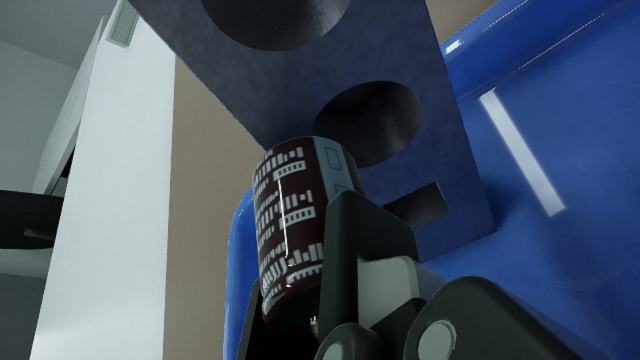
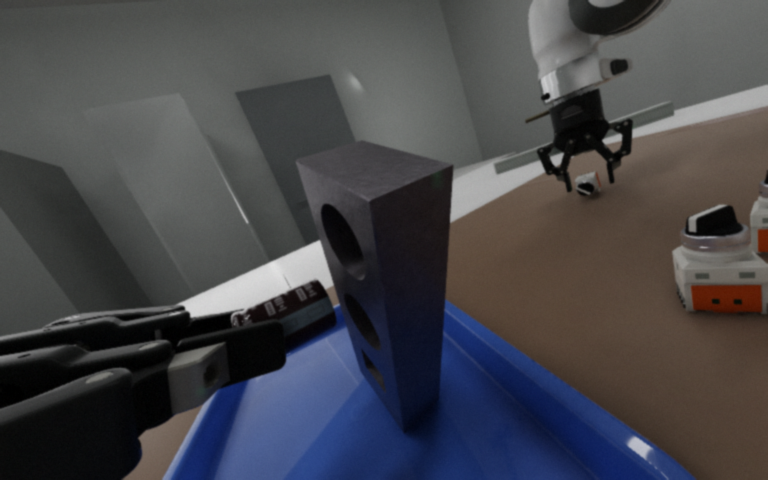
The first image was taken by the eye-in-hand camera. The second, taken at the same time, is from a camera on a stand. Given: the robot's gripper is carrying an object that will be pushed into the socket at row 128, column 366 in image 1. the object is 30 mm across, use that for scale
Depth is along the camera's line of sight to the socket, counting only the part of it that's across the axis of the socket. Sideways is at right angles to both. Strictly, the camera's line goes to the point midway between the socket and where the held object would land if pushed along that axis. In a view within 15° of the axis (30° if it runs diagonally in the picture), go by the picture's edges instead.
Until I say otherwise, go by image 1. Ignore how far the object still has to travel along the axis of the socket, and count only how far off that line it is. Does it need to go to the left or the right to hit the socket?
right
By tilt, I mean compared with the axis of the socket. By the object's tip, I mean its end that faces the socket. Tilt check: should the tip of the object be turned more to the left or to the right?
left
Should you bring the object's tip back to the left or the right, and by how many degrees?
The left, 2.3°
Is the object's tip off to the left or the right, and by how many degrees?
The right, 2.3°
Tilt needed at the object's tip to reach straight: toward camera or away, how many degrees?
Toward, 4.7°
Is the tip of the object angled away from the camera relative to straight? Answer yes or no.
yes
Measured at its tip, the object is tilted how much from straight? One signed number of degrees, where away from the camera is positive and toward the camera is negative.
+4.7°
